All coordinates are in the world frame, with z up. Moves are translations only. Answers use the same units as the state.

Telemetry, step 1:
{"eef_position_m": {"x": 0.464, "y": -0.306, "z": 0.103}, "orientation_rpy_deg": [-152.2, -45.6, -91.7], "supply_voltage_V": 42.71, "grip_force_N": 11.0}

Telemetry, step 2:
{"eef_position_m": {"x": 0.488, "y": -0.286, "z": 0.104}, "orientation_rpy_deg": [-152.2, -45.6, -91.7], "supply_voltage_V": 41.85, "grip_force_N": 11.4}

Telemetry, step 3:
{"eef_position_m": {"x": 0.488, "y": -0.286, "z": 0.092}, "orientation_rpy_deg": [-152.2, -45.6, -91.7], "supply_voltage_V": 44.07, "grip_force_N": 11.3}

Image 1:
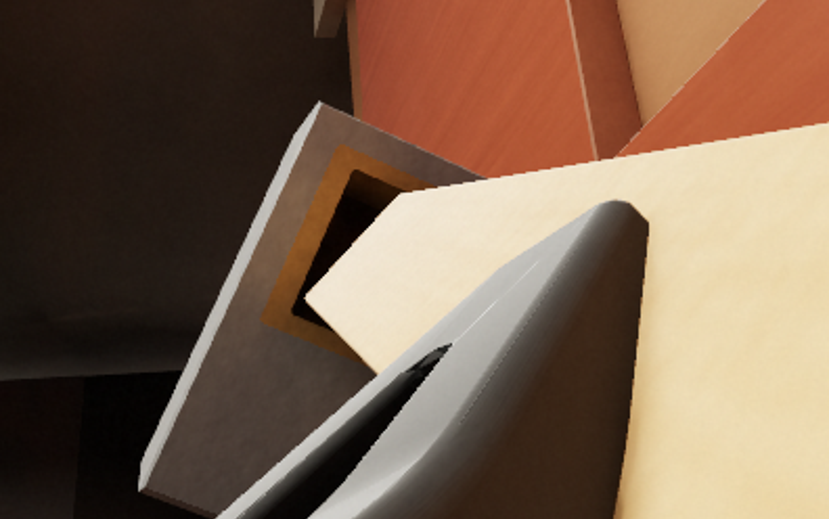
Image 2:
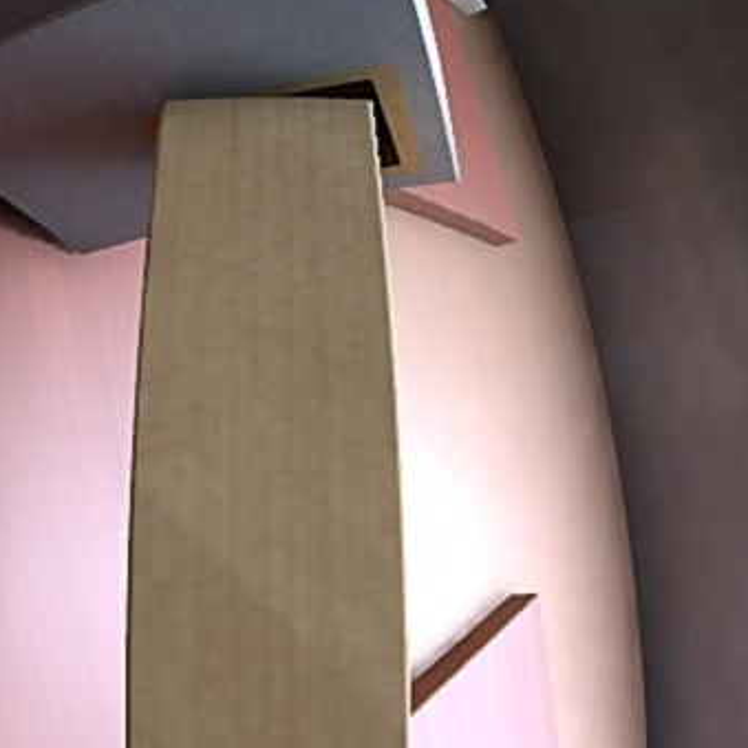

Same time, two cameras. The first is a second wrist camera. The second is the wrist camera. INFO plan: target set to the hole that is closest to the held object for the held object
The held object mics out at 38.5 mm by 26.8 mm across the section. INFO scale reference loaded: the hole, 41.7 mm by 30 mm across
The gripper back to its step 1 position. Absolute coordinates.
{"x": 0.464, "y": -0.306, "z": 0.103}
